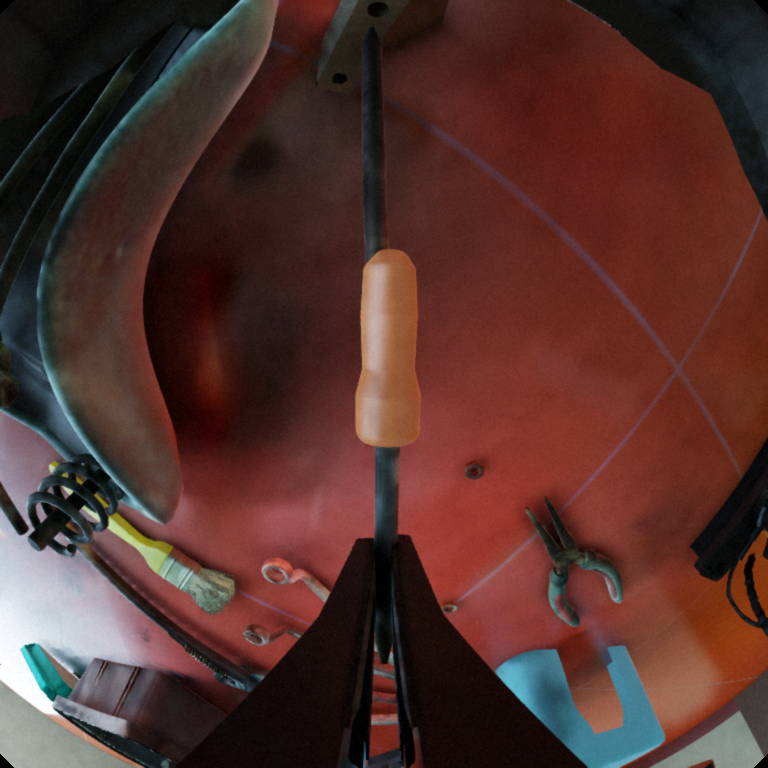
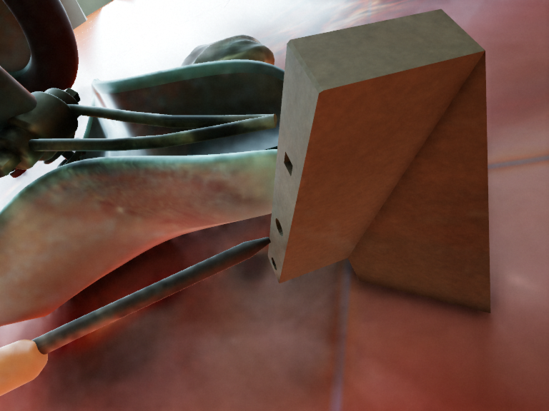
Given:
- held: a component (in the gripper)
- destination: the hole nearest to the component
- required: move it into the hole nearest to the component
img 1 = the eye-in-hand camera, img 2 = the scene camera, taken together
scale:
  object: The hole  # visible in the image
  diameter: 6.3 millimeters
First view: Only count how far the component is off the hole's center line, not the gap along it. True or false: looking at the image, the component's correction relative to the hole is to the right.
True
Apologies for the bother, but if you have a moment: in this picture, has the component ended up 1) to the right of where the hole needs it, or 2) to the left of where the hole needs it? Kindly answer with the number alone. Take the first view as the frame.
2
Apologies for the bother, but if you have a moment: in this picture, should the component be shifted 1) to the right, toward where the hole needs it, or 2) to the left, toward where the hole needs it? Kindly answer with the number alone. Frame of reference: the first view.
1
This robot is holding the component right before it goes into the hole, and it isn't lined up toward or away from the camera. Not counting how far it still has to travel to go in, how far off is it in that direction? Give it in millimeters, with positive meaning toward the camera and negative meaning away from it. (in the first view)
-5.7 mm
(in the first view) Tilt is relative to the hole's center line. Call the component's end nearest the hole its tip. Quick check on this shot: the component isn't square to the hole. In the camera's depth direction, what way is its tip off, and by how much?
Toward the camera, 8°
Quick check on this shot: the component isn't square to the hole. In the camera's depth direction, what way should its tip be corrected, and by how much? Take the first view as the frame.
Away from the camera, 8°
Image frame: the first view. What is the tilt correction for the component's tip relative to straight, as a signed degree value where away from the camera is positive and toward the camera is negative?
+8°
